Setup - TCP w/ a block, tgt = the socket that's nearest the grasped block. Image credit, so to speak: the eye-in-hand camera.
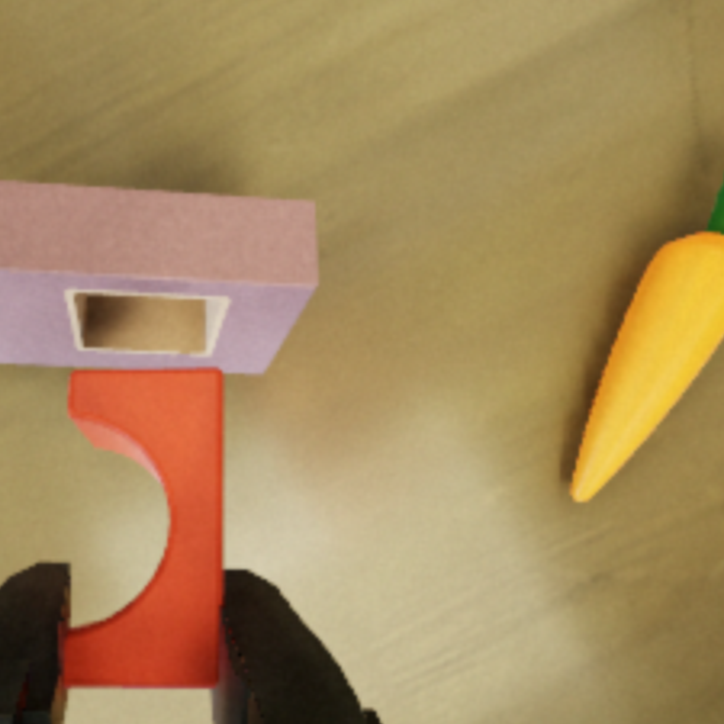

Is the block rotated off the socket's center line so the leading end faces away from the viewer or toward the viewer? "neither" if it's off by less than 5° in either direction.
neither
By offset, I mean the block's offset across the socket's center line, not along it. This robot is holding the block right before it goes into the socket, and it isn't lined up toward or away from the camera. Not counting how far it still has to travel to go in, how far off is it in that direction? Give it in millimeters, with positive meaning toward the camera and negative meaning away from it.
+21.2 mm
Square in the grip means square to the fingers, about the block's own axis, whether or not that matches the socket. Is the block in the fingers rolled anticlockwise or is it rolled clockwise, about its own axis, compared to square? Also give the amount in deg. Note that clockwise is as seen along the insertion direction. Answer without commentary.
anticlockwise, 6°
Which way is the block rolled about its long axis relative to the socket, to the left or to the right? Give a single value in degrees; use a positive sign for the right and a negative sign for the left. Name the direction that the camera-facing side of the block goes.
-7
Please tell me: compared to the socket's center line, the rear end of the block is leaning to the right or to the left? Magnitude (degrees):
right, 1°
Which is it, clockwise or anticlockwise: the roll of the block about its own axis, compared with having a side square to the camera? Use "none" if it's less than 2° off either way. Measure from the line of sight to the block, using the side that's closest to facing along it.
anticlockwise
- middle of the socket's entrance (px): (146, 326)
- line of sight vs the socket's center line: 67°
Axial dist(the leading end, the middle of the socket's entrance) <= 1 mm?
no
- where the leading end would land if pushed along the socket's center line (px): (155, 288)
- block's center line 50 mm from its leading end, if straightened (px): (146, 631)
